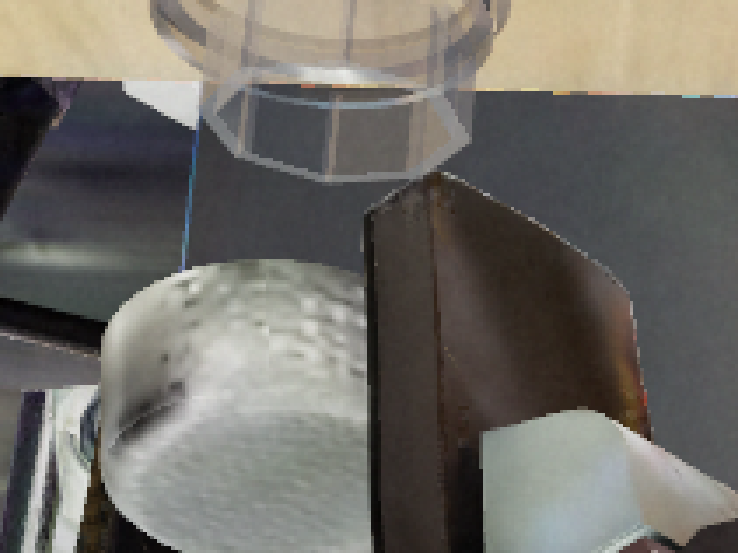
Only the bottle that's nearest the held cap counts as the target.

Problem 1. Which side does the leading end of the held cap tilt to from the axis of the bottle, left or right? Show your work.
Leading end at [275, 361]
10 mm back along its center line: [272, 475]
If it were straight, that would be at [261, 488]
The difference has a component of 10.4 px right
At about 13.6 px/mm, that's 10.4 / 13.6 = 0.8 mm
Its back end leans asin(0.8 / 10) = 5° that way, so its leading end points left
Final answer: Left
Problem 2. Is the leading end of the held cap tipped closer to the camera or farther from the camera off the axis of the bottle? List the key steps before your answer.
If it were straight, the held cap would be seen about 70° from end-on
It's seen about 56° from end-on
Its back end leans 70 - 56 = 14° closer to the camera, so its leading end points farther from the camera
Final answer: Farther
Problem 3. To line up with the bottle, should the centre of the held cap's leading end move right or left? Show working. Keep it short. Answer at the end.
Leading end at [275, 361], bottle at [335, 125]
Gap along the axis ≈ 17.9 mm
Pushed straight on, it lands at [299, 152]
Its miss has a component of 33.1 px left
Scale that way ≈ 12.63 px/mm
Offset = 33.1 / 12.63 = 2.6 mm
Final answer: Right
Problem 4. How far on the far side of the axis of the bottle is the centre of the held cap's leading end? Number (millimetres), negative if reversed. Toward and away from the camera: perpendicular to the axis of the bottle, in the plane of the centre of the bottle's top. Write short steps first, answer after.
Leading end at [275, 361], bottle at [335, 125]
Gap along the axis ≈ 17.9 mm
Pushed straight on, it lands at [299, 152]
Its miss has a component of 31.2 px farther from the camera
Scale that way ≈ 5.62 px/mm
Offset = 31.2 / 5.62 = 5.6 mm
Final answer: +5.6
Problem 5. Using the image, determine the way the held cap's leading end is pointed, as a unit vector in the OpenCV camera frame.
[-0.01, -0.77, 0.64]
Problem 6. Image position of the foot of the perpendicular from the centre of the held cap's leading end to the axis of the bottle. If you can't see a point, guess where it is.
[313, 339]
